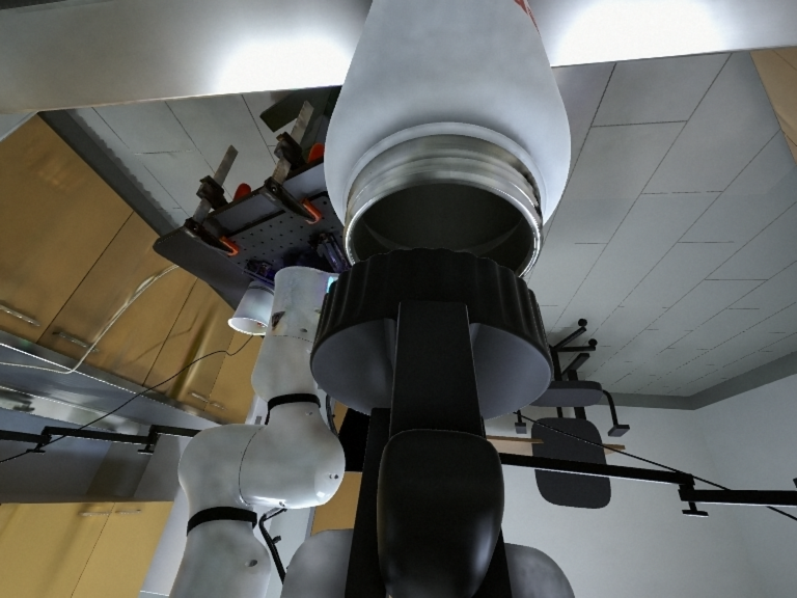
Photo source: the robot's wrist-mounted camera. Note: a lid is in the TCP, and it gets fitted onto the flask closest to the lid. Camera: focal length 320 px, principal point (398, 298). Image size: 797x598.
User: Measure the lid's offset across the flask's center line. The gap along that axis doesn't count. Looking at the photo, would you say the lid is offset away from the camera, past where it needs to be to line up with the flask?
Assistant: Yes
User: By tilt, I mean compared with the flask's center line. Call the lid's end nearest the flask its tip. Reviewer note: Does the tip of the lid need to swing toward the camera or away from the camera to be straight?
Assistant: The tip needs to swing 8° toward the camera.
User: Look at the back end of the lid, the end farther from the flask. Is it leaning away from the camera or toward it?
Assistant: Toward it
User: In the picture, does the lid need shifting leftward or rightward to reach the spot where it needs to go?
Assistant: It needs shifting rightward.
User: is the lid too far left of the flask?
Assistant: yes
